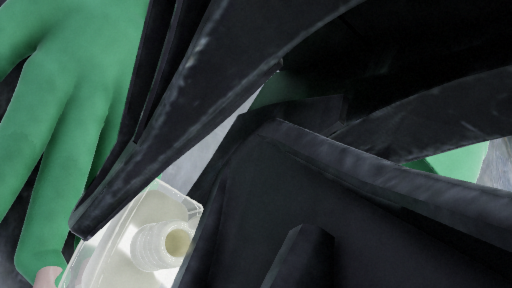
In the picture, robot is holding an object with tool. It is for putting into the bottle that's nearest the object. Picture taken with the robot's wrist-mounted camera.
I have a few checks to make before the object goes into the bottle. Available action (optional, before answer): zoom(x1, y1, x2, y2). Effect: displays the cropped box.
zoom(120, 170, 220, 270)
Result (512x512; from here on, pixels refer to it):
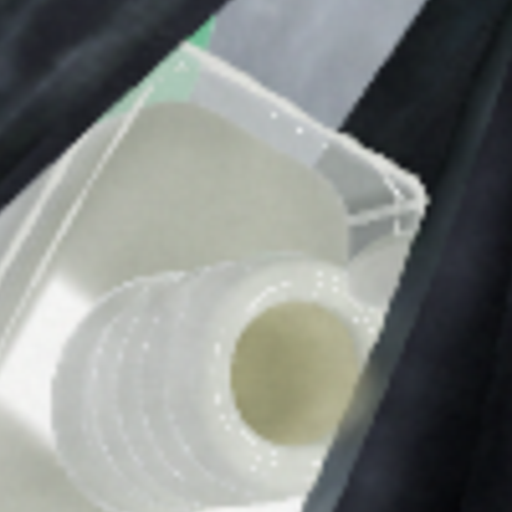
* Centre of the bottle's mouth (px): (299, 371)
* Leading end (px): (368, 271)
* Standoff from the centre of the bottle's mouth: 8.2 mm
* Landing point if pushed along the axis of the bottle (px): (279, 294)
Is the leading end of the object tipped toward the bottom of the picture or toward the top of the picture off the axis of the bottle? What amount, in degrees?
Up, 5°
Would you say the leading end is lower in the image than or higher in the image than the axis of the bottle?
Higher
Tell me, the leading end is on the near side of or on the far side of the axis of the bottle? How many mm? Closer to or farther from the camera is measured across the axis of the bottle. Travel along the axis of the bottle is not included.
Near side, 0.2 mm
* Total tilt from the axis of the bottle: 9°
